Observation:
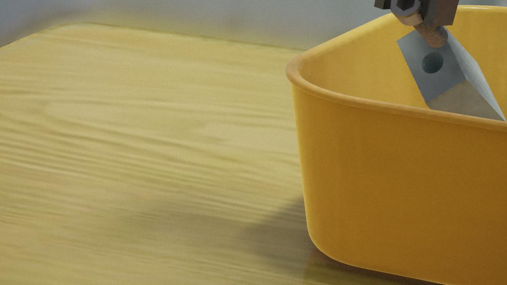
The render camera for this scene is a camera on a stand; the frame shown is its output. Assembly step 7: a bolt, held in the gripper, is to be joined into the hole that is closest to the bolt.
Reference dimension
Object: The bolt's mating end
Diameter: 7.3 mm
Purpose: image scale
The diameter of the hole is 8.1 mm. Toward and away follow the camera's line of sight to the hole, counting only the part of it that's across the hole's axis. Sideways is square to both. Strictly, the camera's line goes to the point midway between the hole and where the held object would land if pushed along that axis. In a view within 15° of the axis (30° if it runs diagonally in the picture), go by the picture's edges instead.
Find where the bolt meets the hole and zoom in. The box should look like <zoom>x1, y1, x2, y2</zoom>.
<zoom>387, 0, 507, 120</zoom>
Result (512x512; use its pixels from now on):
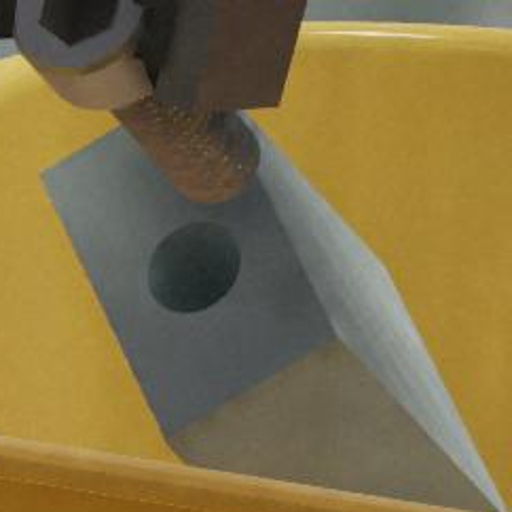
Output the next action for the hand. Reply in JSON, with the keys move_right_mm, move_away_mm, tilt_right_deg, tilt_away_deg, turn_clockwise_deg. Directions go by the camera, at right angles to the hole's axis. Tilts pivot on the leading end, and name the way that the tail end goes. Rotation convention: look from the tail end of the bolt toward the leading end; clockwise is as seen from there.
{"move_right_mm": -7.0, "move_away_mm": 5.9, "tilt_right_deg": -1, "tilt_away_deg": 1, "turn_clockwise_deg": 0}
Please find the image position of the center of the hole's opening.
[193, 267]
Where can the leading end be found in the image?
[218, 164]
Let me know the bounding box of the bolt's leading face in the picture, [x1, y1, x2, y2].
[175, 121, 262, 206]
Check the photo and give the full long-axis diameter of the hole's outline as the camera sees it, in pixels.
101 px
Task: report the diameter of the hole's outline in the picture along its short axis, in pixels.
83 px
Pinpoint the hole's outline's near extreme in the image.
[222, 298]
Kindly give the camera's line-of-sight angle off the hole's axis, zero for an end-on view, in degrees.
34 degrees
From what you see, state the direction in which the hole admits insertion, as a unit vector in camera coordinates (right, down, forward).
[0.45, 0.38, 0.81]
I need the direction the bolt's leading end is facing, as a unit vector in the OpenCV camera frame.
[0.44, 0.38, 0.81]
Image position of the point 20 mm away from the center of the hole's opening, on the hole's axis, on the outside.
[96, 163]
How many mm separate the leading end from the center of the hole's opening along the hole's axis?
17.0 mm
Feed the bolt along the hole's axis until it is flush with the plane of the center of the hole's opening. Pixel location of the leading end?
[299, 252]
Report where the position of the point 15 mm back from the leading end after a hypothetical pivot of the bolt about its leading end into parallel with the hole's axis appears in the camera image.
[144, 83]
